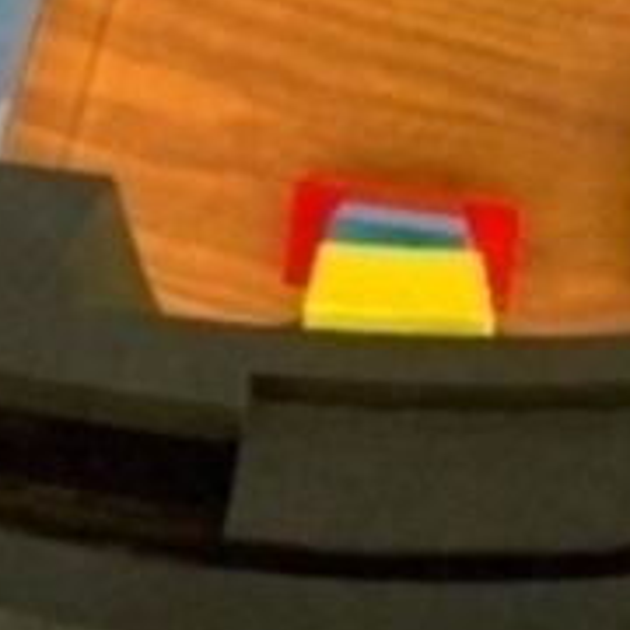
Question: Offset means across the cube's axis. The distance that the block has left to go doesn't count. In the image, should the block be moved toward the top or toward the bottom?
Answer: Top

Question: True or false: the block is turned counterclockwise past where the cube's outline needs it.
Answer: True

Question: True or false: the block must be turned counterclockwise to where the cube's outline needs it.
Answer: False

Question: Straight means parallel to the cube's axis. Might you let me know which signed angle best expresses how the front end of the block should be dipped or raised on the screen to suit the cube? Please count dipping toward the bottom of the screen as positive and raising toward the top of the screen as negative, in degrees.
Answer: +12°

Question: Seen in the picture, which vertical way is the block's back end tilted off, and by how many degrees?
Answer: Down, 12°

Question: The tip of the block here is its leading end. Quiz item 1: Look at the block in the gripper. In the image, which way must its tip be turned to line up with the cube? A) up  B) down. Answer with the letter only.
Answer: B
